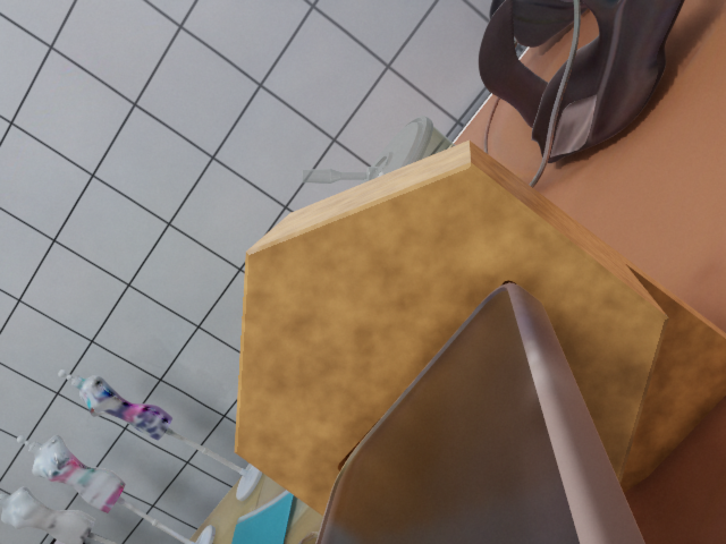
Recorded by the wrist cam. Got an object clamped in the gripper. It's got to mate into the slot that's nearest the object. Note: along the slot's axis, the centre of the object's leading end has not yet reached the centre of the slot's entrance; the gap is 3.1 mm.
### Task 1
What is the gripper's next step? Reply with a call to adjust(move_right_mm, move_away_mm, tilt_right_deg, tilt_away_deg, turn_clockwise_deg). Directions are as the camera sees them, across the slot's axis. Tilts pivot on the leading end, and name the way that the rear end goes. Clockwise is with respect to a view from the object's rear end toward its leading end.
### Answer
adjust(0.0, 3.8, -1, 2, 1)
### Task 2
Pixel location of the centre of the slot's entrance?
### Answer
(431, 392)
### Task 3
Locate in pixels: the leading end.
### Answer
(432, 385)
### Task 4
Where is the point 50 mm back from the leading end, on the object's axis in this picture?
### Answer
(426, 491)
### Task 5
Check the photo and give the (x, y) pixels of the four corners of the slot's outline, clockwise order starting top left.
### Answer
(508, 277), (543, 304), (366, 491), (335, 468)
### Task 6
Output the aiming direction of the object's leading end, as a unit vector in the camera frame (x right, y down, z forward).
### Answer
[0.13, -0.27, 0.95]
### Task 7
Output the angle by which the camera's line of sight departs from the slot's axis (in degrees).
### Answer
29°
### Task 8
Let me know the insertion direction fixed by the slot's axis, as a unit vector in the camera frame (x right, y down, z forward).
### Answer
[0.15, -0.31, 0.94]
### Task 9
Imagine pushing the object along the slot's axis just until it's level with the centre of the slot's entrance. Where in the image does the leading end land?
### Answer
(433, 380)
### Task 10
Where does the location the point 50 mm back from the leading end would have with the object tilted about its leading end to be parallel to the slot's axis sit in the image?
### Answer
(421, 498)
